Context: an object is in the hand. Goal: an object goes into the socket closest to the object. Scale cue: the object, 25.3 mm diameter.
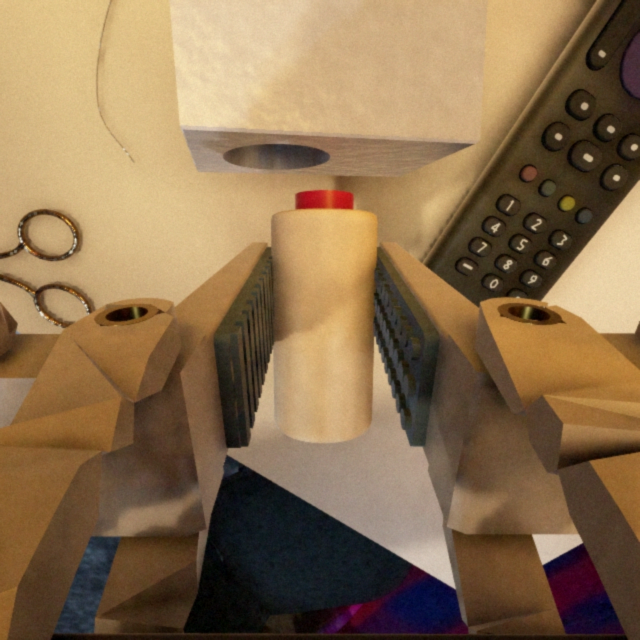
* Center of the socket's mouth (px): [277, 158]
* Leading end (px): [324, 195]
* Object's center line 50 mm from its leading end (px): [323, 396]
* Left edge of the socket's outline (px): [223, 159]
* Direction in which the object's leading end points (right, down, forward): [0.00, -0.99, -0.17]
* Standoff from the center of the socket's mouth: 10.0 mm
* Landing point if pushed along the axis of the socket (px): [323, 150]
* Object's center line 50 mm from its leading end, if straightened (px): [327, 394]
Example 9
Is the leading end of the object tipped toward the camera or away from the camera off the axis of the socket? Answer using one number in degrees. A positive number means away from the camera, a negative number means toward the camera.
1
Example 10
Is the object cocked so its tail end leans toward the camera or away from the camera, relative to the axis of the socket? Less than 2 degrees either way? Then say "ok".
ok
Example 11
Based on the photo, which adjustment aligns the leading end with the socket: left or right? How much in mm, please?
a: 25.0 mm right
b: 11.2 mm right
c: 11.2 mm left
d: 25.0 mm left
c
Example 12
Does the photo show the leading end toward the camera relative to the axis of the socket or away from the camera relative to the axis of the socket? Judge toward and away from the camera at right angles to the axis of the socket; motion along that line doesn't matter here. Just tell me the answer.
Toward
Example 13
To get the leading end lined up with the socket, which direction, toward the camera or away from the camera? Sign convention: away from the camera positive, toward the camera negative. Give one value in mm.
7.7
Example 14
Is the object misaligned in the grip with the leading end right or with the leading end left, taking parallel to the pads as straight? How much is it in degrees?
0 degrees
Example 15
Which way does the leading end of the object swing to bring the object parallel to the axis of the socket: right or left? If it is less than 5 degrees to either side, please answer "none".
none
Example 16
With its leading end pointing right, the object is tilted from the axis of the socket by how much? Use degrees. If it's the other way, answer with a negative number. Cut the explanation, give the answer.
1
